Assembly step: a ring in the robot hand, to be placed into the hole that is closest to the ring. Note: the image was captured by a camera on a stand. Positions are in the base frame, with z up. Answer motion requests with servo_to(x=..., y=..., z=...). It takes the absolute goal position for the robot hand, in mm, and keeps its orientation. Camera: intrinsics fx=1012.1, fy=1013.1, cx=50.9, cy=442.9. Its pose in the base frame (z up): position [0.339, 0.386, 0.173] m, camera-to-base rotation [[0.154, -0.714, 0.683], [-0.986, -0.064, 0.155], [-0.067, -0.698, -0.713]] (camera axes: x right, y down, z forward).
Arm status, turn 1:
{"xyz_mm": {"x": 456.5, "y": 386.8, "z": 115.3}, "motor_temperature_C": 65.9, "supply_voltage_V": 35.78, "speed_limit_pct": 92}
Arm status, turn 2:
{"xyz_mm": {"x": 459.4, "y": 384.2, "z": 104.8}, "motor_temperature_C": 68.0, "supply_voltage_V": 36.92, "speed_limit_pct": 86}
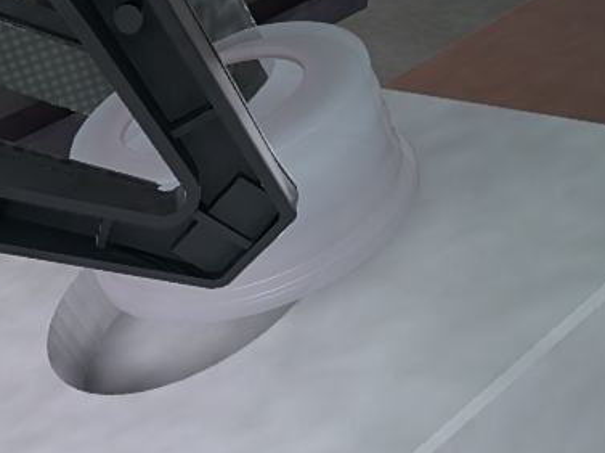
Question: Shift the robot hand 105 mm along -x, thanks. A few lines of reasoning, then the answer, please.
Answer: Now at {"x": 459.4, "y": 384.2, "z": 104.8}
Move by {"x": -105.0, "y": 0.0, "z": 0.0}
x: 459.4 - 105.0 = 354.4
y: 384.2 + 0.0 = 384.2
z: 104.8 + 0.0 = 104.8
=> servo_to(x=354.4, y=384.2, z=104.8)
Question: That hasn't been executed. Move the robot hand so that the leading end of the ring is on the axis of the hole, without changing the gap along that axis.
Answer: servo_to(x=460.0, y=395.3, z=98.9)
